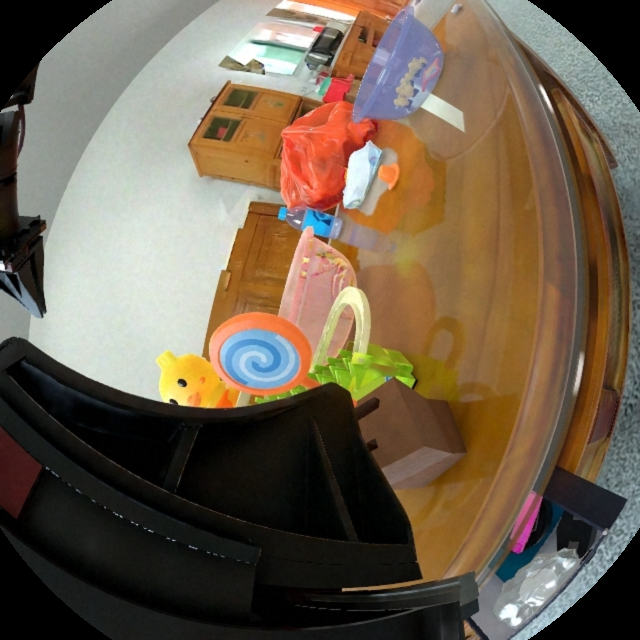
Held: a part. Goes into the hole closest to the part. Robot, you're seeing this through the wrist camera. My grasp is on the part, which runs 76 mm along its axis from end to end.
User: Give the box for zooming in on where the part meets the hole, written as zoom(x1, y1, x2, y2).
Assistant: zoom(160, 270, 440, 550)
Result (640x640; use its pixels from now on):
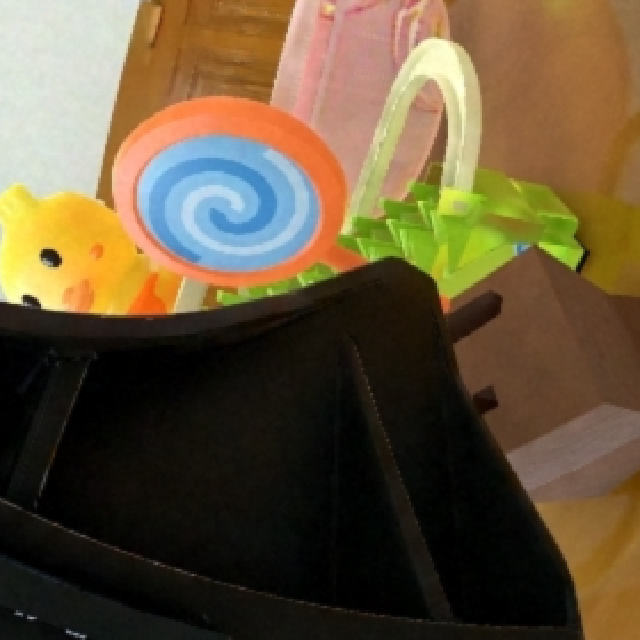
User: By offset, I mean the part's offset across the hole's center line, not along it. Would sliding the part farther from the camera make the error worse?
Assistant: No
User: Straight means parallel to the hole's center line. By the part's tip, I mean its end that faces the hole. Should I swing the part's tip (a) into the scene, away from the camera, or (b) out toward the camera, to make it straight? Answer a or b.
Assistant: a
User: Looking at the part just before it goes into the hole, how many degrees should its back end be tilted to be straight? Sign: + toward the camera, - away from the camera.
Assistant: +10°
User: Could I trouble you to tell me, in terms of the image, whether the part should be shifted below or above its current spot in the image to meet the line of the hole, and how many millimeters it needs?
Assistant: Below, 1.9 mm
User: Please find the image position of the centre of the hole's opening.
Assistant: (460, 323)
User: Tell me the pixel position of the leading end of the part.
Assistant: (446, 308)
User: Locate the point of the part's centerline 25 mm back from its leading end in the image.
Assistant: (356, 266)
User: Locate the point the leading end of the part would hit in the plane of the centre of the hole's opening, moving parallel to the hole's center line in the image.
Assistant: (475, 320)
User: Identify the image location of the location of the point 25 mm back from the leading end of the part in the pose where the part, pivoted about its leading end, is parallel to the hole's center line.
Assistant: (368, 272)
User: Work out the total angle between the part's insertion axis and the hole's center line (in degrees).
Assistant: 10
